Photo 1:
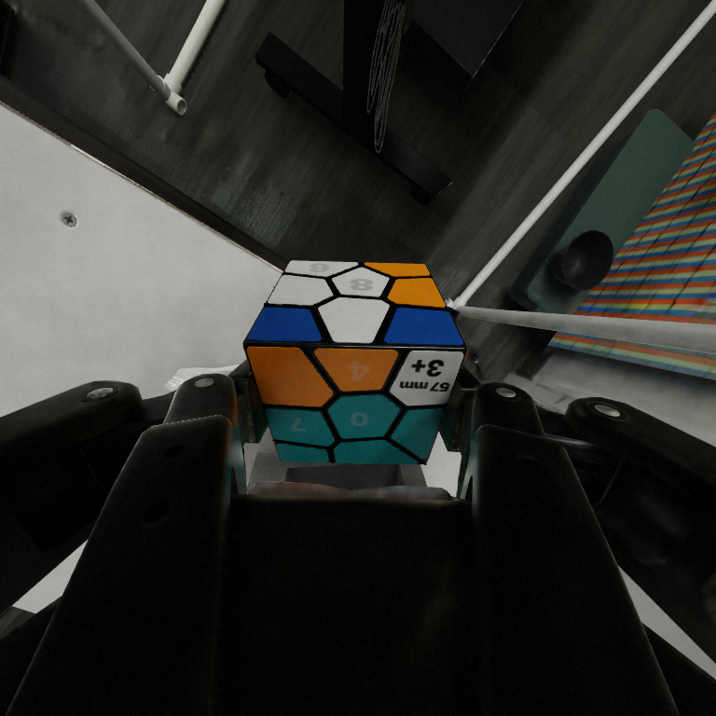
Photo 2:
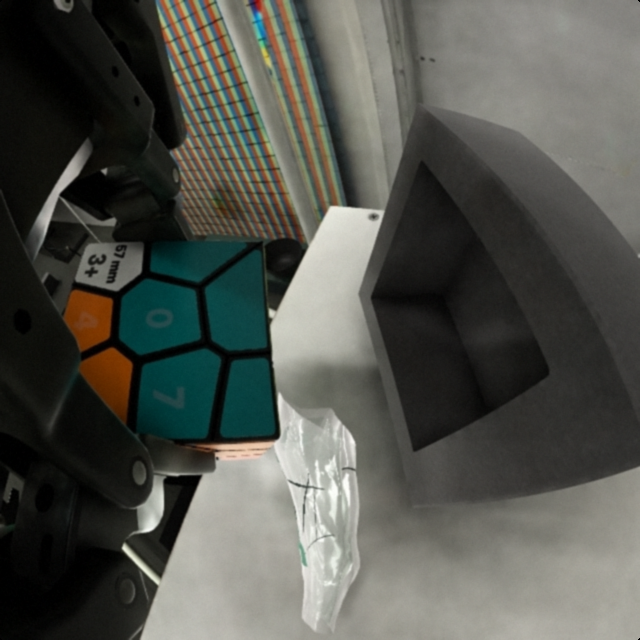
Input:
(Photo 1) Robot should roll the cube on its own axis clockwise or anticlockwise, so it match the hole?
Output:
anticlockwise
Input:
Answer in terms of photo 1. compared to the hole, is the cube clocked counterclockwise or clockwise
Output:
clockwise
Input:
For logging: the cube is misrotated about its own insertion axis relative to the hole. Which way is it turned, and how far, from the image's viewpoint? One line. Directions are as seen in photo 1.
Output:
clockwise 5 degrees
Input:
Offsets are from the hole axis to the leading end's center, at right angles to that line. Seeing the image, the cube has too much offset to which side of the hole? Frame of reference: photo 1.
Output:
The right
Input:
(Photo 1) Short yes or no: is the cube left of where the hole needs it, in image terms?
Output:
No
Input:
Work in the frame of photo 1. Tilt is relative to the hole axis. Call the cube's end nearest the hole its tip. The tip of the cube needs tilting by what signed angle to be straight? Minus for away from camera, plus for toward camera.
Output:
+8°
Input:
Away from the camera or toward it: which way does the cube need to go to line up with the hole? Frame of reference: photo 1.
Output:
toward
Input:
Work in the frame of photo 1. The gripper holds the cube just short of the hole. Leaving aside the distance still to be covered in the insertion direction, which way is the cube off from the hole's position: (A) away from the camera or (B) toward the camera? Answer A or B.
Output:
A
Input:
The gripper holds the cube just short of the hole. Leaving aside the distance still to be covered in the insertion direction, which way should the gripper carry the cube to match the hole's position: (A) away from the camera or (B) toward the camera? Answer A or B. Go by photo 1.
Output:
B
